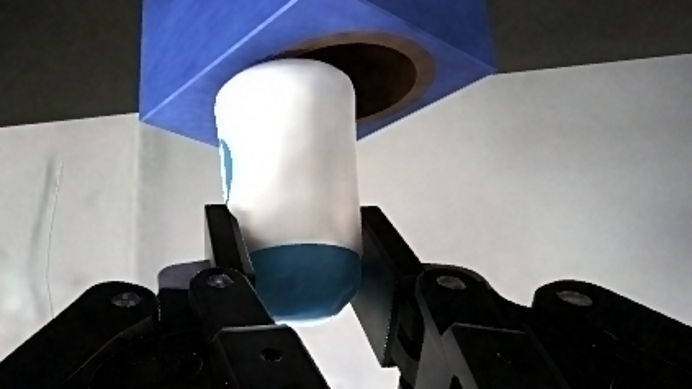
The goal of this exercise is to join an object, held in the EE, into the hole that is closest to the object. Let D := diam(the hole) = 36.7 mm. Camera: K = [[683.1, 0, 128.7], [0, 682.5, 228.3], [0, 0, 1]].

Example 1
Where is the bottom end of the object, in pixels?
(282, 92)
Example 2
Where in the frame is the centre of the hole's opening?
(339, 86)
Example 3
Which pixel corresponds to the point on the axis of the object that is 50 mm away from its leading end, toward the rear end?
(297, 281)
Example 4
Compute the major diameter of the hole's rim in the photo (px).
152 px
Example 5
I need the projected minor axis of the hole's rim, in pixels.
77 px
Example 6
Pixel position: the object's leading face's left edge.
(218, 101)
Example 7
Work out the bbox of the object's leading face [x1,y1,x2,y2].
[217, 54, 349, 124]
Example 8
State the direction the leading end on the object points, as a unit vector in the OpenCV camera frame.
[0.01, -0.94, 0.35]
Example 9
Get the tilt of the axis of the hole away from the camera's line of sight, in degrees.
58 degrees
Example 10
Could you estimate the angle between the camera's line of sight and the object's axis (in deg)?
59 degrees
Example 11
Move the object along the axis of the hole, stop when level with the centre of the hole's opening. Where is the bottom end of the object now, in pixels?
(282, 85)
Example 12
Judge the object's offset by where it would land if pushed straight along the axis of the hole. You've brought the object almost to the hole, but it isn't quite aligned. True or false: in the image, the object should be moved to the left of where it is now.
False
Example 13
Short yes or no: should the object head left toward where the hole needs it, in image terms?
No
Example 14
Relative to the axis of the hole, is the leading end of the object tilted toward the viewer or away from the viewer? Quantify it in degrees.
Toward, 1 degree
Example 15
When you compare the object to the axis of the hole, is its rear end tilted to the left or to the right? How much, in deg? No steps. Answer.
Right, 1 degree
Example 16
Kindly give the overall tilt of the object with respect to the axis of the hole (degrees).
1 degree
